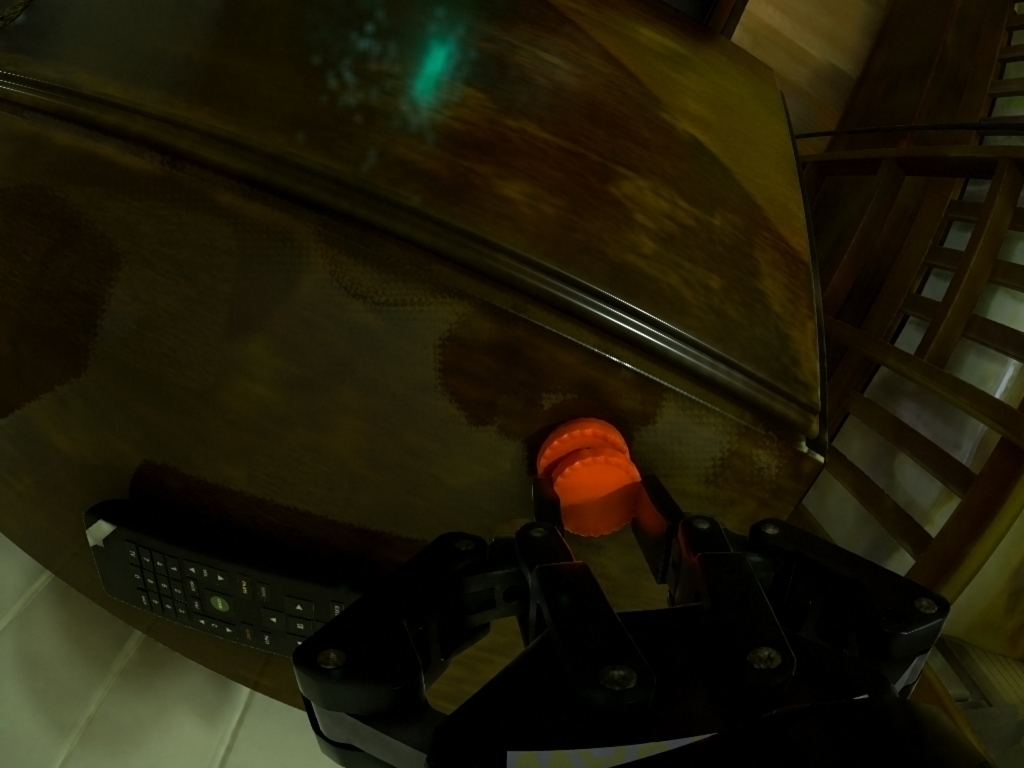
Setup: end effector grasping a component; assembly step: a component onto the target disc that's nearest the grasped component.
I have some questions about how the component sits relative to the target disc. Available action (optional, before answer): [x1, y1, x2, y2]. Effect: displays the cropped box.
[470, 360, 670, 560]
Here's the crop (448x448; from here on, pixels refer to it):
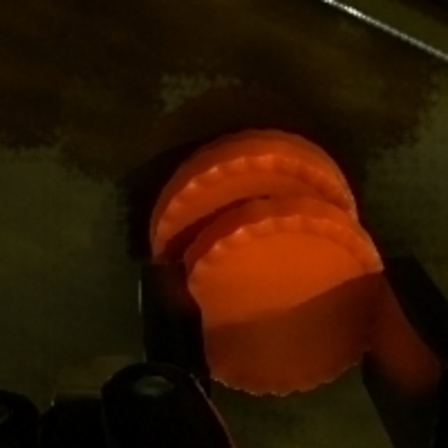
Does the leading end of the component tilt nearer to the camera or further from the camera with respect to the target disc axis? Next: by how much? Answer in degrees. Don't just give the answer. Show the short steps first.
Leading end at [278, 286]
10 mm back along its center line: [288, 322]
If it were straight, that would be at [288, 321]
The difference has a component of 0.7 px further from the camera
At about 5.63 px/mm, that's 0.7 / 5.63 = 0.1 mm
Its rear end leans asin(0.1 / 10) = 1° that way, so its leading end points nearer to the camera
Answer: Nearer, 1°
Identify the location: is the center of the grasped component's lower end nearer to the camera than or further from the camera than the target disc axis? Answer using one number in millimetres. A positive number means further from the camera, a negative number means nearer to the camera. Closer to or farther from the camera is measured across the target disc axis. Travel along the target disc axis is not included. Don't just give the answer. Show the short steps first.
Leading end at [278, 286], target disc at [256, 251]
Gap along the axis ≈ 1.6 mm
Pushed straight on, it lands at [276, 281]
Its miss has a component of 34.1 px further from the camera
Scale that way ≈ 5.56 px/mm
Offset = 34.1 / 5.56 = 6.1 mm
Answer: 6.1
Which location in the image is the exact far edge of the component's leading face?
[301, 365]
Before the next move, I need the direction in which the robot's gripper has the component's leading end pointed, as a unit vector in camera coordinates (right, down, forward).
[0.00, -0.35, 0.94]
